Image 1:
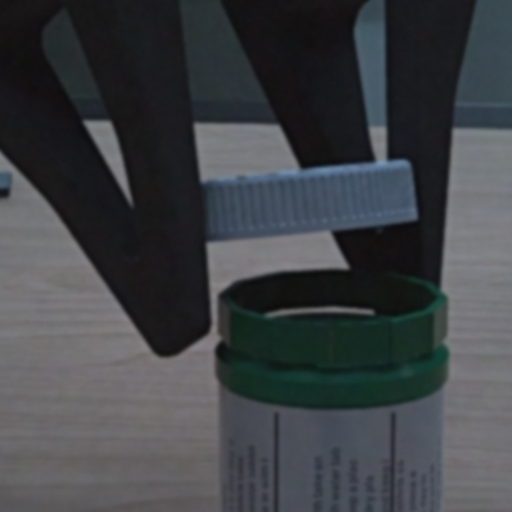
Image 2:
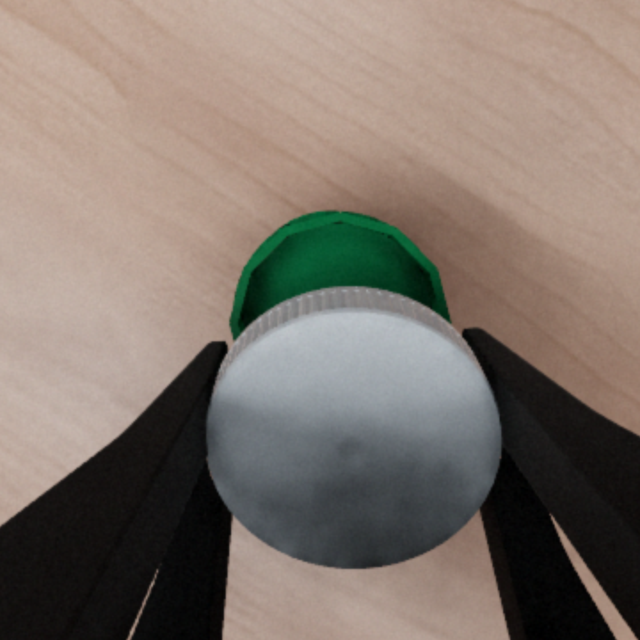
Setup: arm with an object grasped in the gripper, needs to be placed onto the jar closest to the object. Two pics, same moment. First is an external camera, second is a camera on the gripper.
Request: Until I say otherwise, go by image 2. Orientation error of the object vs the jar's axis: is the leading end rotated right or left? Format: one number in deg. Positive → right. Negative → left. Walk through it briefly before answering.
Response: Leading end at (348, 416)
10 mm back along its center line: (351, 453)
If it were straight, that would be at (352, 438)
The difference has a component of 0.8 px left
At about 7.46 px/mm, that's 0.8 / 7.46 = 0.1 mm
Its tail end leans asin(0.1 / 10) = 1° that way, so its leading end points right
Answer: 1
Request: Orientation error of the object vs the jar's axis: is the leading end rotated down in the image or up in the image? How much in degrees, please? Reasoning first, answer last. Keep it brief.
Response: Leading end at (348, 416)
10 mm back along its center line: (351, 453)
If it were straight, that would be at (352, 438)
The difference has a component of 16.3 px down in the image
At about 7.23 px/mm, that's 16.3 / 7.23 = 2.3 mm
Its tail end leans asin(2.3 / 10) = 13° that way, so its leading end points up in the image
Answer: 13° up
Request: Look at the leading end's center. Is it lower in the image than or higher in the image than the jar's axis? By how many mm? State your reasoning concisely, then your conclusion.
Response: Leading end at (348, 416), jar at (339, 324)
Gap along the axis ≈ 7.4 mm
Pushed straight on, it lands at (345, 402)
Its miss has a component of 78.4 px down in the image
Scale that way ≈ 6.14 px/mm
Offset = 78.4 / 6.14 = 12.8 mm
Answer: 12.8 mm lower
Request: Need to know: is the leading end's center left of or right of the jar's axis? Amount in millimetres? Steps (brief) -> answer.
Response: Leading end at (348, 416), jar at (339, 324)
Gap along the axis ≈ 7.4 mm
Pushed straight on, it lands at (345, 402)
Its miss has a component of 6.9 px right
Scale that way ≈ 6.26 px/mm
Offset = 6.9 / 6.26 = 1.1 mm
Answer: 1.1 mm right
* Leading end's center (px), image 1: (286, 232)
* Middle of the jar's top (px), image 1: (332, 295)
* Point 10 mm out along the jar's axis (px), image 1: (332, 231)
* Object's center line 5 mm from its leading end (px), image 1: (283, 200)
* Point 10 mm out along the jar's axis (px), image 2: (342, 334)
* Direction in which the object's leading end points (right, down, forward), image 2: [0.06, -0.31, 0.95]
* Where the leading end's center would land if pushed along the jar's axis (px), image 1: (286, 278)
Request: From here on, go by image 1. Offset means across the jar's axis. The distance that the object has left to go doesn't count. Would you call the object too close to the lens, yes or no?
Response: No
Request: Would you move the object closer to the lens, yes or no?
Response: Yes
